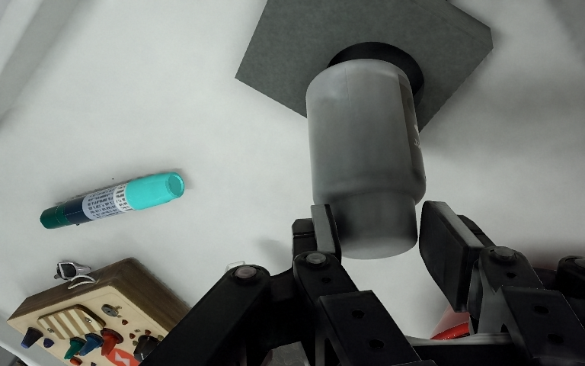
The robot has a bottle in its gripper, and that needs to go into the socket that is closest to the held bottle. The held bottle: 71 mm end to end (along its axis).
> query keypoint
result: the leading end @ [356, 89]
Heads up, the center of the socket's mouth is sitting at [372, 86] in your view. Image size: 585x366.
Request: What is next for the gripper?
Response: Tilt the bottle's tail end 18° left and 20° to the near side, pivoting on its leading end. Shift the bottle 6.2 mm right and 2.5 mm to the far side. Then guide it straight in.
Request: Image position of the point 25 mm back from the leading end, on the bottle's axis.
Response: [362, 138]
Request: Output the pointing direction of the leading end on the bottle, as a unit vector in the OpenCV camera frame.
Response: [-0.03, -0.89, 0.46]
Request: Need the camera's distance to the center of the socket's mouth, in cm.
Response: 21.4 cm
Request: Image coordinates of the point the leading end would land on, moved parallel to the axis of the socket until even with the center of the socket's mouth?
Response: [360, 78]
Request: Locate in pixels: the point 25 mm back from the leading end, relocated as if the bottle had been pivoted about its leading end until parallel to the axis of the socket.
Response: [347, 121]
